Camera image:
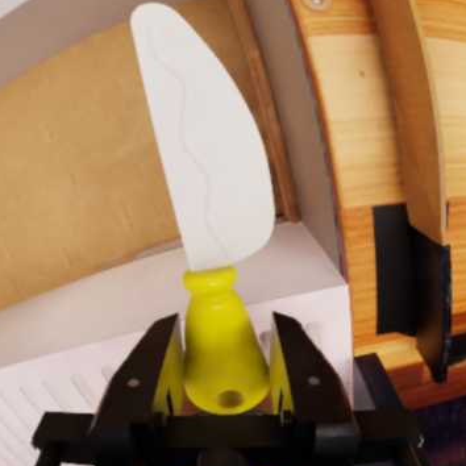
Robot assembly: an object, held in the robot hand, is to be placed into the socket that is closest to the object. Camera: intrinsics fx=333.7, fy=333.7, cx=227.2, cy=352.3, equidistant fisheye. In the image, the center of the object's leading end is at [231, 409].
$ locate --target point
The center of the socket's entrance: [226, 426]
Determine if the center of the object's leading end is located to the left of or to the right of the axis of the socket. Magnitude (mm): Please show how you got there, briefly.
Leading end at [231, 409], socket at [226, 426]
Gap along the axis ≈ 2.6 mm
Pushed straight in, it lands at [231, 413]
Its miss has a component of 6.3 px to the right
Scale that way ≈ 2.5 px/mm
Offset = 6.3 / 2.5 = 2.5 mm
=> Right, 2.5 mm
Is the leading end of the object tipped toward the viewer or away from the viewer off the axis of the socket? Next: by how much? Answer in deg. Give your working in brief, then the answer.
If it were straight, the object would be seen about 43° from end-on
It's seen about 45° from end-on
Its rear end leans 45 - 43 = 2° away from the viewer, so its leading end points toward the viewer
=> Toward, 2°
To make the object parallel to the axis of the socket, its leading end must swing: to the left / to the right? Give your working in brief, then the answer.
Leading end at [231, 409]
50 mm back along its center line: [214, 296]
If it were straight, that would be at [224, 298]
The difference has a component of 10.1 px to the left
At about 3.2 px/mm, that's 10.1 / 3.2 = 3.2 mm
Its rear end leans asin(3.2 / 50) = 4° that way, so its leading end points to the right
=> Left
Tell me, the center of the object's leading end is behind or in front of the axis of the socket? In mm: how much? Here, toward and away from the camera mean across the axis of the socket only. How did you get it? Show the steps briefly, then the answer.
Leading end at [231, 409], socket at [226, 426]
Gap along the axis ≈ 2.6 mm
Pushed straight in, it lands at [231, 413]
Its miss has a component of 12.0 px away from the viewer
Scale that way ≈ 1.87 px/mm
Offset = 12.0 / 1.87 = 6.4 mm
=> Behind, 6.4 mm
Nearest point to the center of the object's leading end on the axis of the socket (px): [226, 421]
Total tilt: 4°
